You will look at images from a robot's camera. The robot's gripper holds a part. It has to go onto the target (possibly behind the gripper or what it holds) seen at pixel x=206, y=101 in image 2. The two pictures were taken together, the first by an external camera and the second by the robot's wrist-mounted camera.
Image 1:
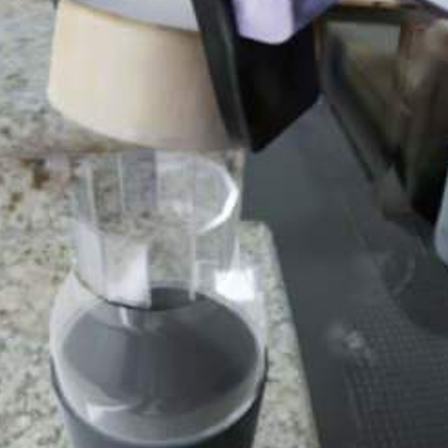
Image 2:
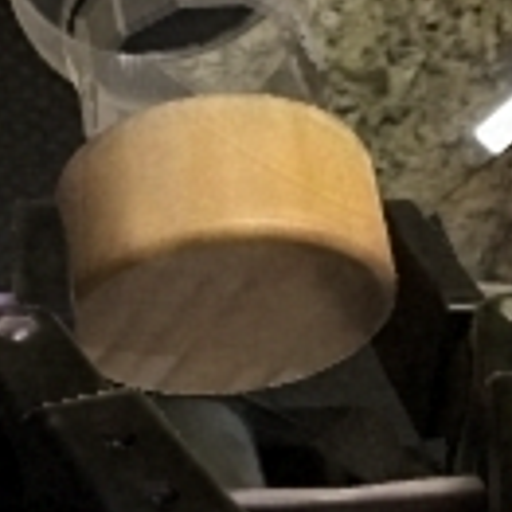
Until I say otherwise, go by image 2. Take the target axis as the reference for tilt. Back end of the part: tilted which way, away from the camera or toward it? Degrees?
Away from the camera, 13°
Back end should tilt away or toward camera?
toward
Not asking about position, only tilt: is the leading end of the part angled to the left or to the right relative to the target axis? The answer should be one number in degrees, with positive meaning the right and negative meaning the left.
+6
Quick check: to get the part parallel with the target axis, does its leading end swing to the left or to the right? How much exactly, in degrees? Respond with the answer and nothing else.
Left, 6 deg
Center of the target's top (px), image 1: (151, 190)
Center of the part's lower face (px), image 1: (157, 108)
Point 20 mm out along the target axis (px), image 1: (148, 119)
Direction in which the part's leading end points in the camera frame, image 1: [-0.16, 0.84, 0.52]
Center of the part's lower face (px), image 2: (213, 194)
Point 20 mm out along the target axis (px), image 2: (227, 175)
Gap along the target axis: 24 mm
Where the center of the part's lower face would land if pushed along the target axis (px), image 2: (190, 104)
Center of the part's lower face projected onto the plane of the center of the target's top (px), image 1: (160, 194)
